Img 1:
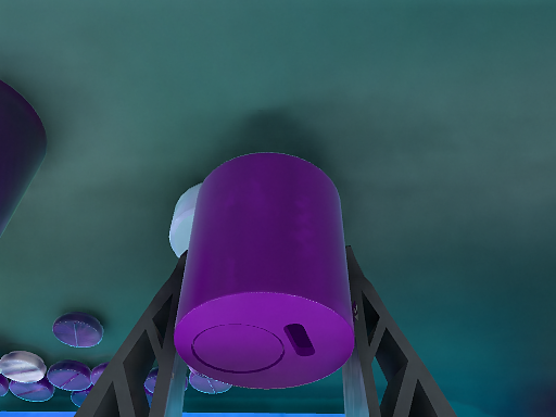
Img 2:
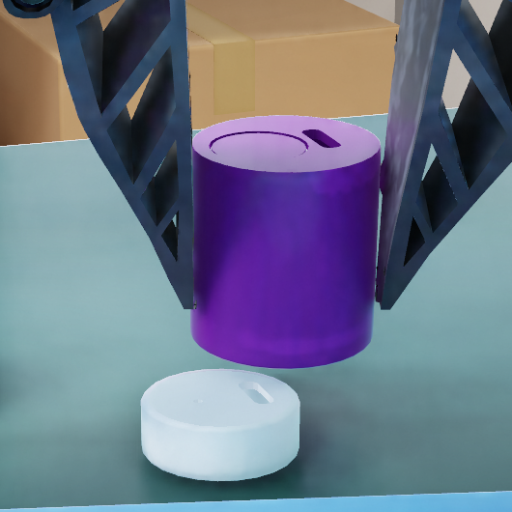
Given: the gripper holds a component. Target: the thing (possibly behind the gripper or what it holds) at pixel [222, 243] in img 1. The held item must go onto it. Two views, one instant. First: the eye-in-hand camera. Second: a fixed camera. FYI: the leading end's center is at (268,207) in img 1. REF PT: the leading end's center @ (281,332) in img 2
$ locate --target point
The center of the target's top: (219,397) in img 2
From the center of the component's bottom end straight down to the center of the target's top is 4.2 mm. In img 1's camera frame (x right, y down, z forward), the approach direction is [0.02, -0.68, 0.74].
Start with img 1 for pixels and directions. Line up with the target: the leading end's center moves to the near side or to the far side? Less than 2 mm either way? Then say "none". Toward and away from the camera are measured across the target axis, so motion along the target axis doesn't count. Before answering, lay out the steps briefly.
Img 1: leading end at (268,207), target at (222,243)
Img 2: leading end at (281,332), target at (219,397)
Let g be the gap along the axis, d the offset away from img 1's camera, and s the offset to the right in img 1
s ≈ 8.7 mm
In img 1 it looks -7.9 mm out along the axis: 0.73 g + 0.68 d - 0.04 s = -7.9
In img 2 it looks 9.9 mm out along the axis: 0.92 g - 0.39 d - 0.01 s = 9.9
Solving: g = 4.2 mm, d = -15.6 mm
Answer: far side
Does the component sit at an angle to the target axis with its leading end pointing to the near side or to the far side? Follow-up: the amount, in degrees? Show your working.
If it were straight, the component would be seen about 43° from end-on
It's seen about 44° from end-on
Its rear end leans 44 - 43 = 1° to the far side, so its leading end points to the near side
Answer: 1 degree to the near side
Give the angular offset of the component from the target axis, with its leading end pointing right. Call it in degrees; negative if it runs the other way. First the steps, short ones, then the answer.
Leading end at (268,207)
30 mm back along its center line: (264,346)
If it were straight, that would be at (262,342)
The difference has a component of 2.6 px right
At about 6.62 px/mm, that's 2.6 / 6.62 = 0.4 mm
Its rear end leans asin(0.4 / 30) = 1° that way, so its leading end points left
Answer: -1
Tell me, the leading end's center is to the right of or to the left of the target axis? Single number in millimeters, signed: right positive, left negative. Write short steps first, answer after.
Leading end at (268,207), target at (222,243)
Gap along the axis ≈ 4.2 mm
Pushed straight on, it lands at (269,193)
Its miss has a component of 42.2 px right
Scale that way ≈ 4.85 px/mm
Offset = 42.2 / 4.85 = 8.7 mm
Answer: 8.7
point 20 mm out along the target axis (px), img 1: (211,320)
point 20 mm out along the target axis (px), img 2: (219,267)
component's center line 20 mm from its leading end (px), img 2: (284,207)
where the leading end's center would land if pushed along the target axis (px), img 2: (280,358)
